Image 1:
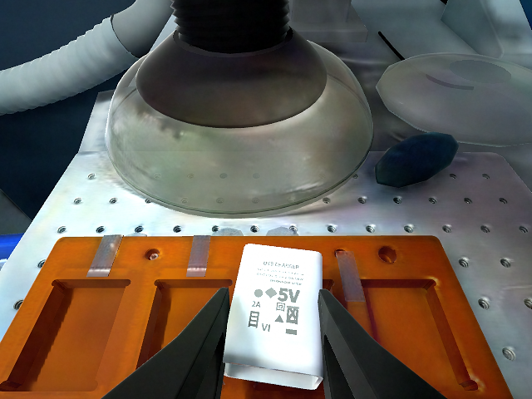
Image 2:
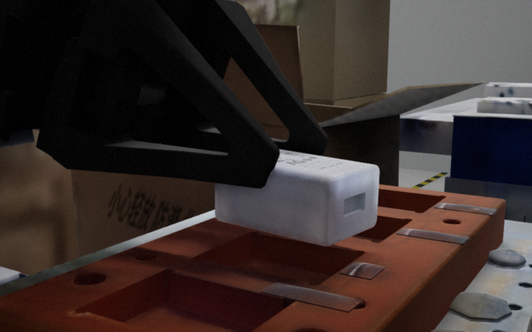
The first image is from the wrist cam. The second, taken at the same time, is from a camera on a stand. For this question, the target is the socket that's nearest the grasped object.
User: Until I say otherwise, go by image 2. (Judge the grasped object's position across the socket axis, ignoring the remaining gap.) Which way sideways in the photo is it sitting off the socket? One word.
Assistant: right
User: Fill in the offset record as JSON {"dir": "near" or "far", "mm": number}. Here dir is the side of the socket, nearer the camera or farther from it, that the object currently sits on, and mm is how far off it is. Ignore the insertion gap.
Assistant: {"dir": "far", "mm": 8.9}
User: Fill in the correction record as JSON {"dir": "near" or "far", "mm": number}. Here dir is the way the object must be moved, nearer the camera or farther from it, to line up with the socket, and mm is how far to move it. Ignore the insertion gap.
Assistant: {"dir": "near", "mm": 8.9}
